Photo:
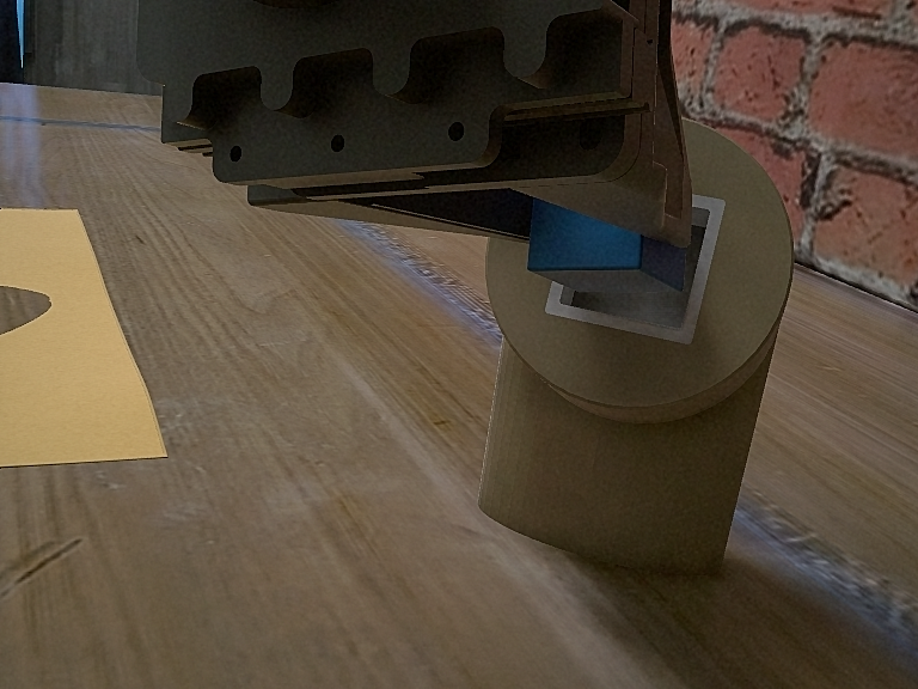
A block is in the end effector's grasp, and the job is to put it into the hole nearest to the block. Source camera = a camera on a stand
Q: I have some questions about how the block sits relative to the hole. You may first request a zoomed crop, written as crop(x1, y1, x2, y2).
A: crop(470, 100, 740, 370)
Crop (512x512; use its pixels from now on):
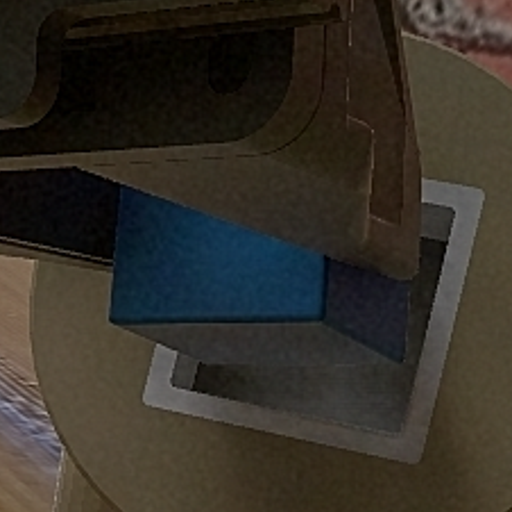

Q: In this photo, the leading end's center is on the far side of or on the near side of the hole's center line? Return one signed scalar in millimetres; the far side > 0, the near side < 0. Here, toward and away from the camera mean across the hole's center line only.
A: 3.2

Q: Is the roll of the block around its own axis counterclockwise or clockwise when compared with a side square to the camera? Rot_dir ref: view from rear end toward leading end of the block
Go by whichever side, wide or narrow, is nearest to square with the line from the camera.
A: Counterclockwise

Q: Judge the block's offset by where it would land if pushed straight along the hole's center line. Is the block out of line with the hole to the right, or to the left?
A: right

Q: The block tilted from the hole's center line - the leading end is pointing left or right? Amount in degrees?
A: 18° right

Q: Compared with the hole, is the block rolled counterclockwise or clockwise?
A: Counterclockwise

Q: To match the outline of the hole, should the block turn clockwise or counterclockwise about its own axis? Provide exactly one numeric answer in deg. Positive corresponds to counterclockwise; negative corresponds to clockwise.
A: -9
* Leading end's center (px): (311, 259)
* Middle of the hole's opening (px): (311, 298)
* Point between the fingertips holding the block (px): (288, 225)
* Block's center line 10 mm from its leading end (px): (277, 239)
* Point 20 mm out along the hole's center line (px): (297, 252)
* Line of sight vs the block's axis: 26°
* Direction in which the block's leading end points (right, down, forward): [0.53, 0.14, 0.84]
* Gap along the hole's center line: 4.6 mm
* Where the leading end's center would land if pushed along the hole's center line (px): (314, 269)
